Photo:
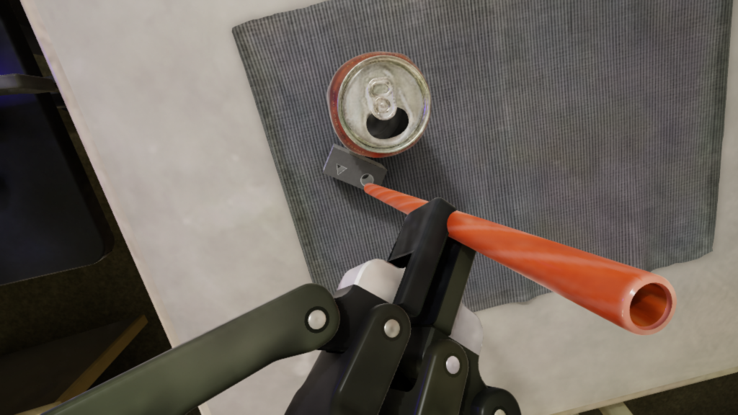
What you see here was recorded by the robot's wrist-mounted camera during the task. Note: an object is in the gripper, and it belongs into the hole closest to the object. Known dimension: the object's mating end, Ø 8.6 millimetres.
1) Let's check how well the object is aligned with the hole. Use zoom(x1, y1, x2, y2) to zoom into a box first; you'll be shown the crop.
zoom(320, 120, 420, 220)
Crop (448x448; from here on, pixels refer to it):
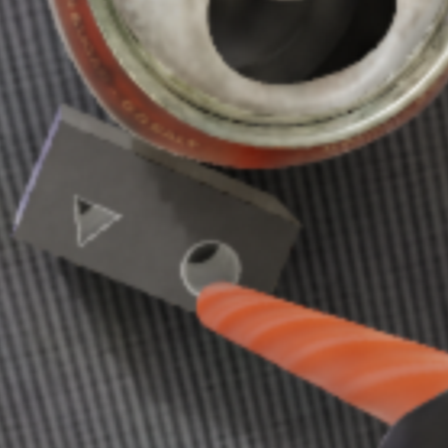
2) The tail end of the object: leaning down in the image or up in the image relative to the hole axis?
Up
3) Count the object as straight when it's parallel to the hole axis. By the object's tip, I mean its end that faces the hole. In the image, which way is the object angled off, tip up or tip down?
Tip down
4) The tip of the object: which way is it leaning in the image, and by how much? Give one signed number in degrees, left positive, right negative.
4.2°
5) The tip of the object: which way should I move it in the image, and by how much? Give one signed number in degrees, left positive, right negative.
-4.2°
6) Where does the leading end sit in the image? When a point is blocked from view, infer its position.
(220, 306)
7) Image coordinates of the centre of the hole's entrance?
(210, 270)
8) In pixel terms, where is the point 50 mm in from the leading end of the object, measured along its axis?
(278, 330)
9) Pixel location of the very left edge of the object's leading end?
(195, 306)
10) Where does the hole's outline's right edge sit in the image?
(237, 269)
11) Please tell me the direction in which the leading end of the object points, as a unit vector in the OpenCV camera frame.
[-0.16, -0.12, 0.98]
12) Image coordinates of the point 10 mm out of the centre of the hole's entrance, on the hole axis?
(215, 280)
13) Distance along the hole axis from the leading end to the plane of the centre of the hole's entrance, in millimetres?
Unclear when looking along the axis: probably 3 to 34 mm. A look from the side would settle it.
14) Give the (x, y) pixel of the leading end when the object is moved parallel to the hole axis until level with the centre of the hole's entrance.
(207, 278)
